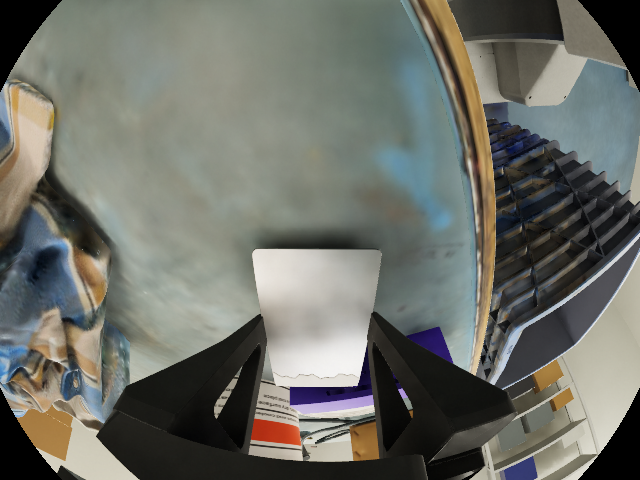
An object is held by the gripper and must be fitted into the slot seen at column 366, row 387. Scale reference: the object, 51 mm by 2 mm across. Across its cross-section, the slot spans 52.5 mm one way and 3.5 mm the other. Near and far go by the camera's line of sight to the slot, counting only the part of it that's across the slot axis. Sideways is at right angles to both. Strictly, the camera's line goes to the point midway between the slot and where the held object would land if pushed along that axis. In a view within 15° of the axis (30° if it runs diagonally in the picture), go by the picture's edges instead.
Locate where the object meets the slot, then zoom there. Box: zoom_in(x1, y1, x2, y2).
zoom_in(90, 90, 480, 480)
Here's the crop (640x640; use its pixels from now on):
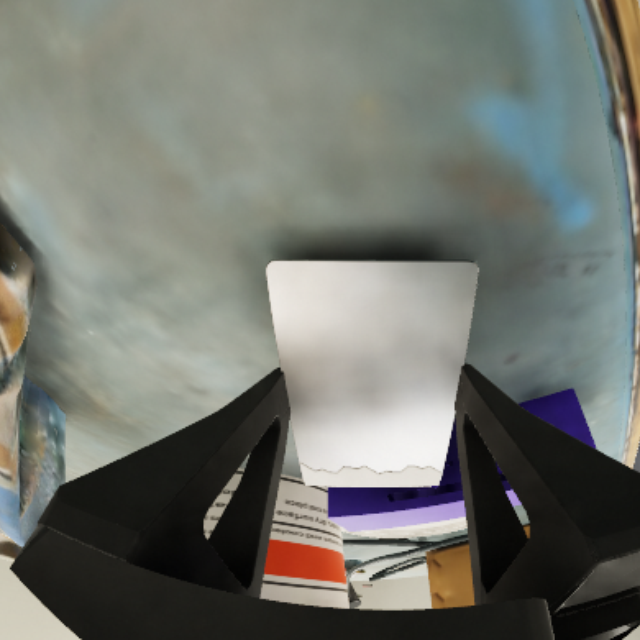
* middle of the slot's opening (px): (454, 487)
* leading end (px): (372, 485)
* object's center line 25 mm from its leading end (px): (372, 447)
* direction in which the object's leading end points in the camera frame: [-0.01, 0.92, 0.40]
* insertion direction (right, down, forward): [0.23, 0.76, 0.60]
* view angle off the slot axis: 17 deg
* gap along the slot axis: 9.8 mm
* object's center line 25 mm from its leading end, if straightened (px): (353, 464)
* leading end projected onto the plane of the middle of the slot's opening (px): (378, 492)
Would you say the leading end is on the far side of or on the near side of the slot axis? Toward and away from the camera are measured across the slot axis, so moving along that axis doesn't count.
far side
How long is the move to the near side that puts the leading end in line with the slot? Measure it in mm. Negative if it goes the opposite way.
13.6
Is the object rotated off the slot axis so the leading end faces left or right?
left
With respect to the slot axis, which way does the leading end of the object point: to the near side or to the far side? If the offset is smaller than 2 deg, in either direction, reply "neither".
near side
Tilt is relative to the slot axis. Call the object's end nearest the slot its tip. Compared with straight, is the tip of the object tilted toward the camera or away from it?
The tip is tilted 8° toward the camera.
